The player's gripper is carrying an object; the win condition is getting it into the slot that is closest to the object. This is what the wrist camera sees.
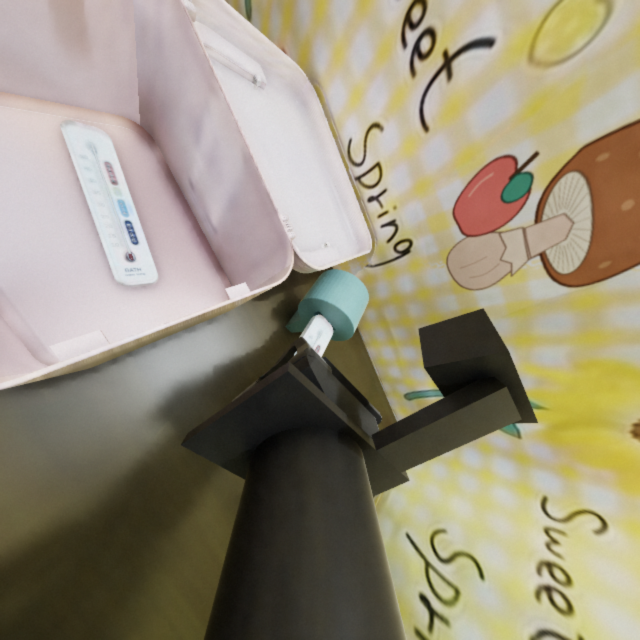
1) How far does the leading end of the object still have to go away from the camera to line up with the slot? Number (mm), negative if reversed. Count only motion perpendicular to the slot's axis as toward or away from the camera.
2.0

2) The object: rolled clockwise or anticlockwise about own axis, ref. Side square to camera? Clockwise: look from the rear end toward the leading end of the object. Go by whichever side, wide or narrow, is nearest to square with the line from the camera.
Clockwise

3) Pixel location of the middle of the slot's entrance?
(324, 321)

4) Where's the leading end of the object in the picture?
(324, 321)

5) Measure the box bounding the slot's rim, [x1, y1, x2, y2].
[312, 311, 336, 331]

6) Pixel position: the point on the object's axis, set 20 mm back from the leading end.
(317, 334)

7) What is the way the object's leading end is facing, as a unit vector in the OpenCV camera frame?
[0.40, -0.69, 0.60]

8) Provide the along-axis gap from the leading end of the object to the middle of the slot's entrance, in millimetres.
0.8 mm

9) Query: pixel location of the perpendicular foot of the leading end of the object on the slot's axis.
(324, 322)

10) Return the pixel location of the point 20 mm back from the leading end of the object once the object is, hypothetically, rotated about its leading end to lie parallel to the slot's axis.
(316, 334)

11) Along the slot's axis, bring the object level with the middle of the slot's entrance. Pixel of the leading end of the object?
(325, 320)
